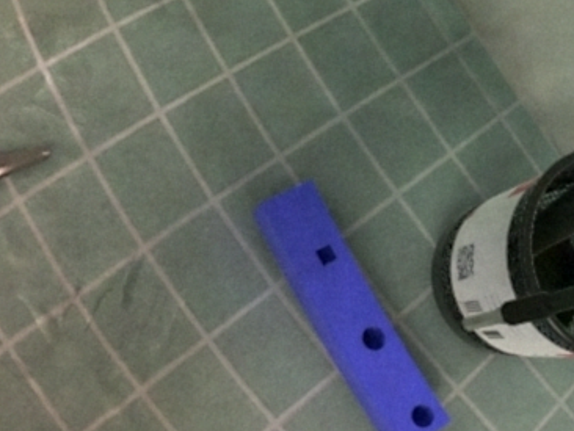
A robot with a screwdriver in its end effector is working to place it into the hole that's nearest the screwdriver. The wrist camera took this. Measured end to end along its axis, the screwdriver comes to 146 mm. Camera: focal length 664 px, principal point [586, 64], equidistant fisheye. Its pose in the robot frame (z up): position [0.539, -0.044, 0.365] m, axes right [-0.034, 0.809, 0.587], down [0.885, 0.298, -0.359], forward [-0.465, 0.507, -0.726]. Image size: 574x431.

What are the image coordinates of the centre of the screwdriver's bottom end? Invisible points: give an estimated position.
[465, 324]
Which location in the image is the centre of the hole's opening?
[373, 338]
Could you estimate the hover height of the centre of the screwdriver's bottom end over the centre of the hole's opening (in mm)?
84.9
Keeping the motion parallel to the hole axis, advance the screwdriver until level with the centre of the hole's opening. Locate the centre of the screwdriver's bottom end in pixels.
[378, 328]
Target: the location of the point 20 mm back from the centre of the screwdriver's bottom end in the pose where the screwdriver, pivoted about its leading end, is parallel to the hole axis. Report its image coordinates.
[496, 321]
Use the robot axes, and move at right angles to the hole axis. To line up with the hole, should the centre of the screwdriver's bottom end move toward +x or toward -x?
+x
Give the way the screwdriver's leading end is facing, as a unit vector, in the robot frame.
[0.22, -0.41, -0.89]
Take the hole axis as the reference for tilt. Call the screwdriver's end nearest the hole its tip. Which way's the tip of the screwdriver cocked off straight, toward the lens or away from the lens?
Toward
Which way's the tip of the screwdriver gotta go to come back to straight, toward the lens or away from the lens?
Away
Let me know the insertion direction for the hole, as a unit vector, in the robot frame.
[0.00, 0.00, -1.00]
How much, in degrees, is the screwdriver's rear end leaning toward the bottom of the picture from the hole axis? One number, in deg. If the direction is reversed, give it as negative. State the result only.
-8
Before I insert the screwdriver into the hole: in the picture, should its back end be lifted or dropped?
Dropped
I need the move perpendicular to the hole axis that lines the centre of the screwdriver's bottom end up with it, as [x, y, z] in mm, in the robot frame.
[4.5, -1.7, 0.0]
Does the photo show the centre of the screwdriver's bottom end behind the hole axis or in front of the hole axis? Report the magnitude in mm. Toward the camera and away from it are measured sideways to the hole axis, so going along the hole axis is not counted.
2.4 mm behind
